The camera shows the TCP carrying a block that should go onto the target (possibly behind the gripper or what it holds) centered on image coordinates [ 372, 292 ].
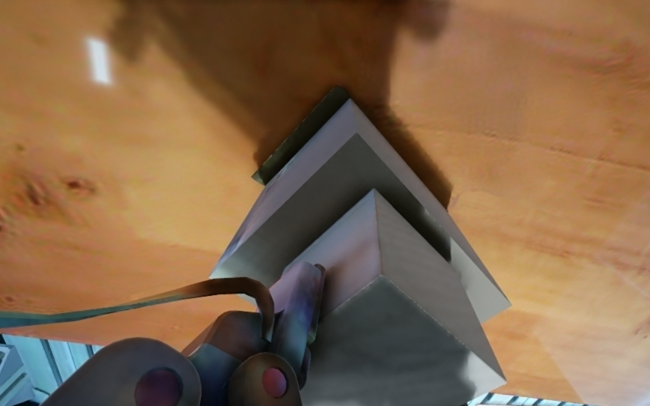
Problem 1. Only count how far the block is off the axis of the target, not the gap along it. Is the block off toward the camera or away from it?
toward

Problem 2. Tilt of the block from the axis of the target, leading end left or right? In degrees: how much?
Right, 3°

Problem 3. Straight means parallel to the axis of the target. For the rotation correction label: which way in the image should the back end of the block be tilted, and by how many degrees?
Right, 3°

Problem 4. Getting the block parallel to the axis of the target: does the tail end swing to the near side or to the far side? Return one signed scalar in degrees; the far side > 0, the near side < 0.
1

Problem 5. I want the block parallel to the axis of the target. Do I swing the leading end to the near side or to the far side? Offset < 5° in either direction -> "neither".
neither
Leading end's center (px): [370, 269]
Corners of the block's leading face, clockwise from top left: [284, 268], [373, 187], [456, 270], [368, 330]
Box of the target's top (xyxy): [207, 130, 513, 384]
